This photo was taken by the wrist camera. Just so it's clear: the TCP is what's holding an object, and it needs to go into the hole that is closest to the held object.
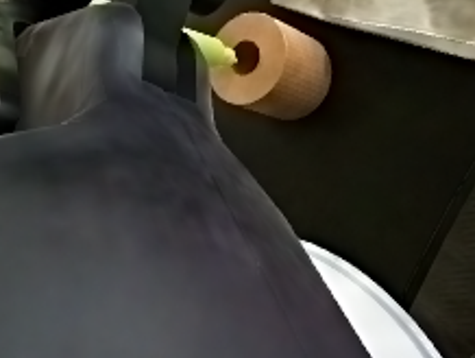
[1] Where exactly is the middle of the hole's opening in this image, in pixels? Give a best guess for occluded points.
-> (244,57)

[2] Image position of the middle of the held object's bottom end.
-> (236,61)

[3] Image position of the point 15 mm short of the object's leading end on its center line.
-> (217,54)

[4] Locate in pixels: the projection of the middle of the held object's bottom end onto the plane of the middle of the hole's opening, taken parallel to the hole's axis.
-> (238,62)

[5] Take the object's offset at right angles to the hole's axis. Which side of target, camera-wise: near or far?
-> Far.

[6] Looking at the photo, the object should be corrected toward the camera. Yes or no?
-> Yes

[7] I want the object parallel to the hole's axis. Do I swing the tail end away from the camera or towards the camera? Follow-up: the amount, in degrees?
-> 1 degree away
